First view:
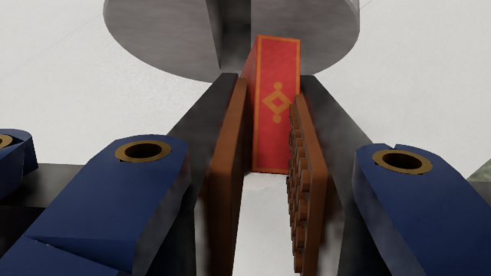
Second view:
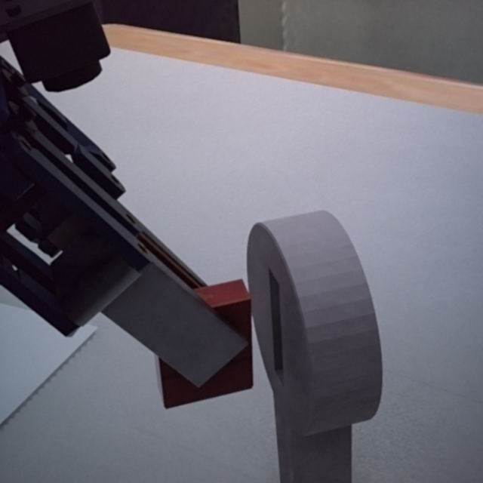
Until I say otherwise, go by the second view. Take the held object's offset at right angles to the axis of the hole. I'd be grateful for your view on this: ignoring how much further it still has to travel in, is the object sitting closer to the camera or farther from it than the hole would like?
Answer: closer
